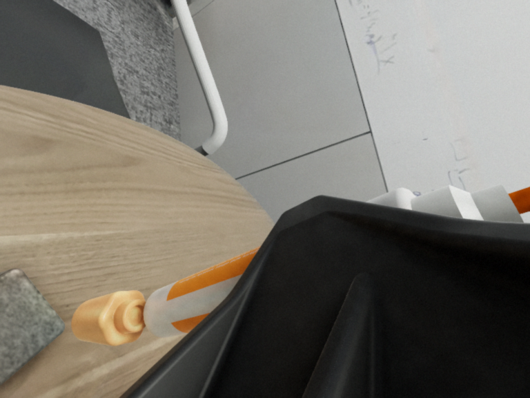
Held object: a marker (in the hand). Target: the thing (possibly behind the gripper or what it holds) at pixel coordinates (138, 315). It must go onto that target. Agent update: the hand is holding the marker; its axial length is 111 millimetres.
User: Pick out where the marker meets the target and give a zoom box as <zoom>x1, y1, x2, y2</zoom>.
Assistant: <zoom>80, 200, 270, 390</zoom>
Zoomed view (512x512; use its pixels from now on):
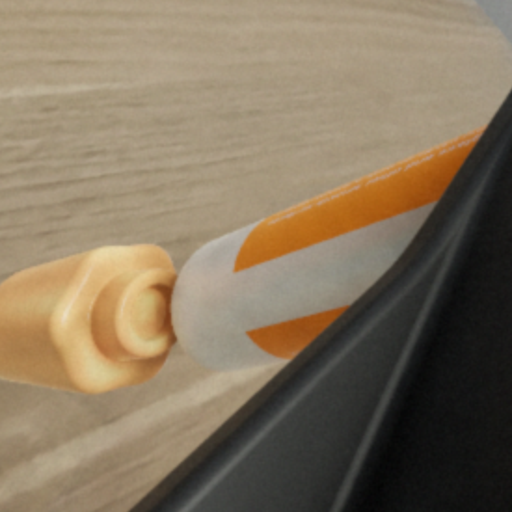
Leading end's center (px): (233, 301)
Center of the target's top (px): (156, 312)
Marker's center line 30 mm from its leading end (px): (363, 261)
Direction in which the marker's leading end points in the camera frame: [-0.71, 0.39, 0.58]
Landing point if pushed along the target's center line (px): (211, 303)
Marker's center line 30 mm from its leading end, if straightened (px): (404, 286)
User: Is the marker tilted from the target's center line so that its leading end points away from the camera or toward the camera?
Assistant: Away
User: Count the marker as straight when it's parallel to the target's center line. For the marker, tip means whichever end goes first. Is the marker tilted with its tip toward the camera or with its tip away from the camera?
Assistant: It's tilted 12° with its tip away from the camera.
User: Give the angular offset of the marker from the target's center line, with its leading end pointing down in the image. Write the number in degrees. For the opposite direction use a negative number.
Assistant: +6
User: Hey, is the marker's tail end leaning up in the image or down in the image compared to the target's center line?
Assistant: Up
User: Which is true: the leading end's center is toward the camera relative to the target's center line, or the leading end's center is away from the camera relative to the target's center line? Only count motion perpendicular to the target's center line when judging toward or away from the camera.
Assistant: Away
